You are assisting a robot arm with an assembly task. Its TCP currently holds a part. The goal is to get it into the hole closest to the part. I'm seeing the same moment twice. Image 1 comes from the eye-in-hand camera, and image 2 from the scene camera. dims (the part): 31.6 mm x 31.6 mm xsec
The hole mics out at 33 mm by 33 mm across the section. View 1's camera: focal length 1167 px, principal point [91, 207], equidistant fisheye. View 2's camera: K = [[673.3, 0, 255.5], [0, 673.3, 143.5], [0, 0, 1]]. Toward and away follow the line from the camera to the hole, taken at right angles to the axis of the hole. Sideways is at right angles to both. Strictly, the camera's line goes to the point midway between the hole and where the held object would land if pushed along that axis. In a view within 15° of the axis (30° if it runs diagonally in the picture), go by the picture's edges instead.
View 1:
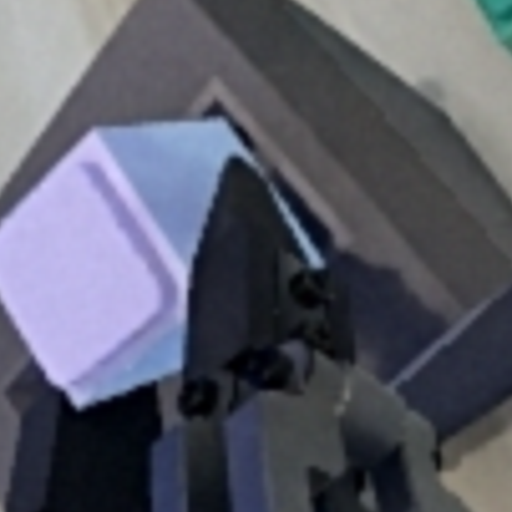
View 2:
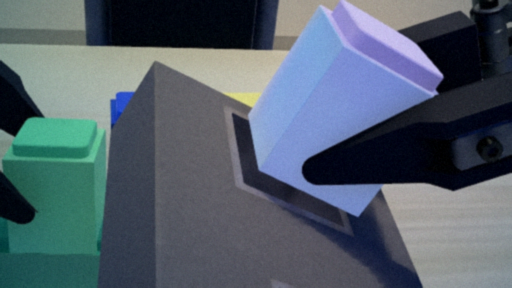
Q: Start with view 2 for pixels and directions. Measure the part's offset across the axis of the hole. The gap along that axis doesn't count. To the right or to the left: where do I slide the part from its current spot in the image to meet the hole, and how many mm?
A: To the left, 2 mm
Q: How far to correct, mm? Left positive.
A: 2 mm
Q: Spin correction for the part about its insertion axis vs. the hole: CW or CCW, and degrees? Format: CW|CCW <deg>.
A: CCW 5.1
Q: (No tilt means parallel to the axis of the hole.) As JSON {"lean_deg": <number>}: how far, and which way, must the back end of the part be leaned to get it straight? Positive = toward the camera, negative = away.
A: {"lean_deg": 3.8}
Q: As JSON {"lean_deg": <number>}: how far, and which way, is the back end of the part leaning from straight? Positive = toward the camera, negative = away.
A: {"lean_deg": -3.8}
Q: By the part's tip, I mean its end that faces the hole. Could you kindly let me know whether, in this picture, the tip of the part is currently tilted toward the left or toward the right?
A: The tip is tilted toward the right.
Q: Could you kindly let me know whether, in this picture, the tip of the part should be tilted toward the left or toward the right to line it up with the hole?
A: The tip should be tilted toward the left.
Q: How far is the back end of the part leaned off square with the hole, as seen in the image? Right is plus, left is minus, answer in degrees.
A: -3.6°
